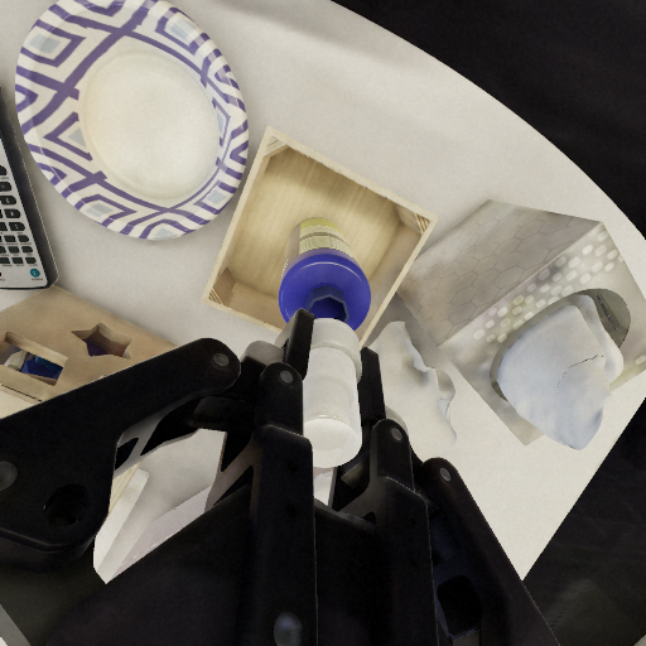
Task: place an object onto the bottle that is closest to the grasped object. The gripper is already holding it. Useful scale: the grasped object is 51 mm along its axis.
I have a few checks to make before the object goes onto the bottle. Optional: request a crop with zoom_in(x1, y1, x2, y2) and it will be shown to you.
zoom_in(170, 200, 400, 430)
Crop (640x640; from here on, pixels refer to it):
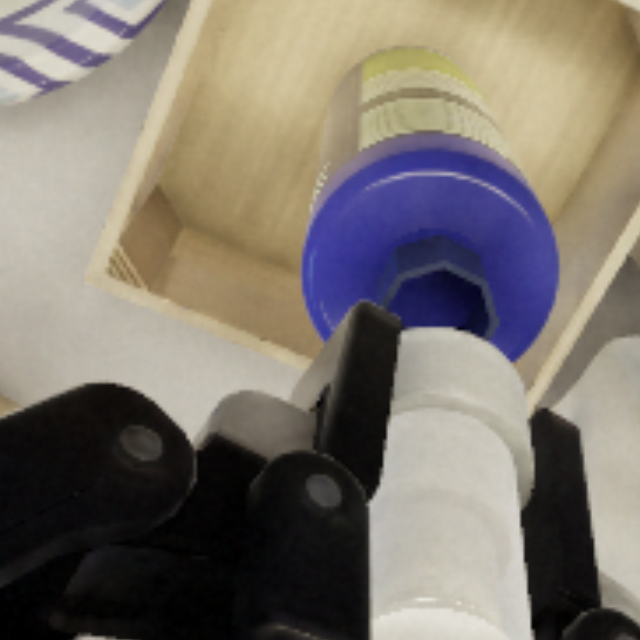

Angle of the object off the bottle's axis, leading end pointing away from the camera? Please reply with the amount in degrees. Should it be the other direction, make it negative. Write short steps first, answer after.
Leading end at x=432, y=409
30 mm back along its center line: x=430, y=543
If it were straight, that would be at x=447, y=527
The difference has a component of 13.9 px away from the camera
At about 6.9 px/mm, that's 13.9 / 6.9 = 2.0 mm
Its back end leans asin(2.0 / 30) = 4° that way, so its leading end points toward the camera
Final answer: -4

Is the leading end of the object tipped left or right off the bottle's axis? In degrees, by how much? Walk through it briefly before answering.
Leading end at x=432, y=409
30 mm back along its center line: x=430, y=543
If it were straight, that would be at x=447, y=527
The difference has a component of 18.6 px left
At about 8.3 px/mm, that's 18.6 / 8.3 = 2.2 mm
Its back end leans asin(2.2 / 30) = 4° that way, so its leading end points right
Final answer: Right, 4 degrees

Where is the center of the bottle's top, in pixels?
x=438, y=319

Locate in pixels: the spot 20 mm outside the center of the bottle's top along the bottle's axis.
x=446, y=368

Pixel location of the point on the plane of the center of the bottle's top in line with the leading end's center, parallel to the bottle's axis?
x=420, y=319

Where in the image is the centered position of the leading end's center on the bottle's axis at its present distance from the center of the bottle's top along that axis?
x=453, y=409
